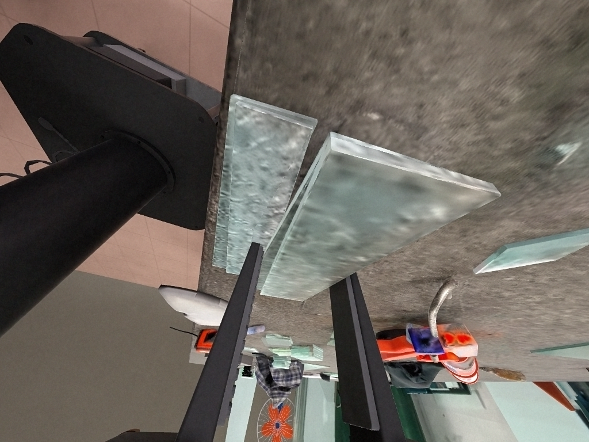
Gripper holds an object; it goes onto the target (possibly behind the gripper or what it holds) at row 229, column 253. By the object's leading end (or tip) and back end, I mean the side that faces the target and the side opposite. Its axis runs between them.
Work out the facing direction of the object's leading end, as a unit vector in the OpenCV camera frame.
[0.10, -0.82, 0.56]
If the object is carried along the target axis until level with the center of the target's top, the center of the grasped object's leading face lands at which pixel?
(297, 226)
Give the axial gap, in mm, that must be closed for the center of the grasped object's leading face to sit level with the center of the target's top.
28.3 mm
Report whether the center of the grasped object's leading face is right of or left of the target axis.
Right
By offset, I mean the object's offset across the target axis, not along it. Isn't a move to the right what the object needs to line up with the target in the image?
No
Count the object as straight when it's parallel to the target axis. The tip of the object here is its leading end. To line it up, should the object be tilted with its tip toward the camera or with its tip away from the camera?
Tilt it 11.2° with its tip away from the camera.
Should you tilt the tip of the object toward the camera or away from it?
away
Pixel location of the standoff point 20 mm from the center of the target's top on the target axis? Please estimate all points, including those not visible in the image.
(245, 252)
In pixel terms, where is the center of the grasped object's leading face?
(295, 261)
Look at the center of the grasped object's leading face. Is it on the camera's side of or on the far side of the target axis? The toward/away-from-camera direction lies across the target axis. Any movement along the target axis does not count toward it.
Camera's side
